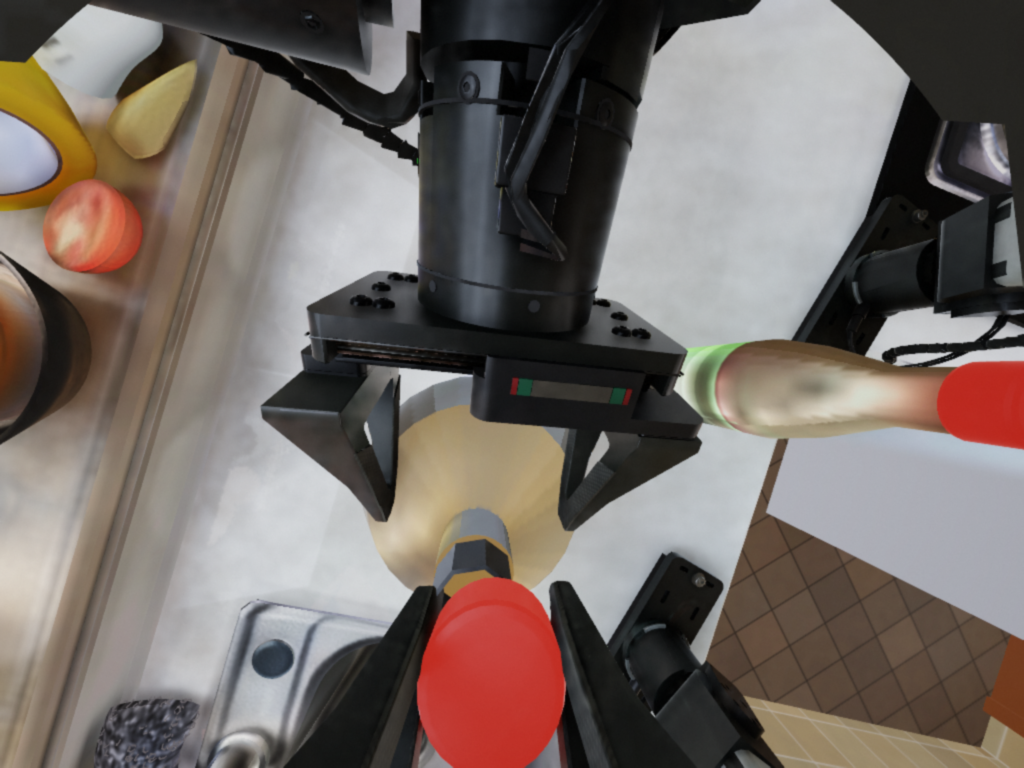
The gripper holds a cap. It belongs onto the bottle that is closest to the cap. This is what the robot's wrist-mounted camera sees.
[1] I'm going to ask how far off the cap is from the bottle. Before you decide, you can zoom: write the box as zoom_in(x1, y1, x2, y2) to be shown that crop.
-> zoom_in(390, 518, 640, 768)
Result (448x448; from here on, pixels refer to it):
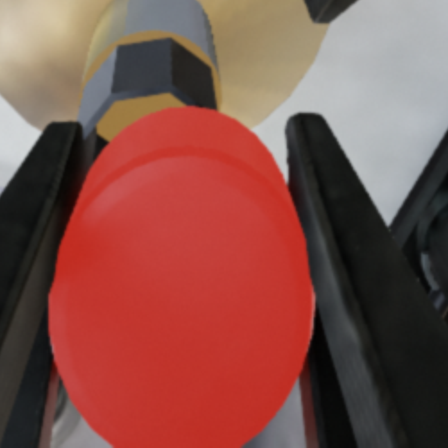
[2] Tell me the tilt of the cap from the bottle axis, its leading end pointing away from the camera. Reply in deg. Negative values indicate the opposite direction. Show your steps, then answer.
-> If it were straight, the cap would be seen about 40° from end-on
It's seen about 23° from end-on
Its back end leans 40 - 23 = 17° toward the camera, so its leading end points away from the camera
Answer: 17
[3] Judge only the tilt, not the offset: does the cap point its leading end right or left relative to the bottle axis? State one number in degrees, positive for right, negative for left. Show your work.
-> Leading end at (184, 220)
20 mm back along its center line: (182, 306)
If it were straight, that would be at (191, 358)
The difference has a component of 7.9 px left
At about 8.66 px/mm, that's 7.9 / 8.66 = 0.9 mm
Its back end leans asin(0.9 / 20) = 3° that way, so its leading end points right
Answer: 3
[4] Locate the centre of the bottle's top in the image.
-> (149, 160)
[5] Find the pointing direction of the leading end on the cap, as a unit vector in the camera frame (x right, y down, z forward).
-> [-0.04, 0.24, 0.97]
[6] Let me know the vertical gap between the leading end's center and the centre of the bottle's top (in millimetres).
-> 12.9 mm
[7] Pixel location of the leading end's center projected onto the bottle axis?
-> (148, 221)
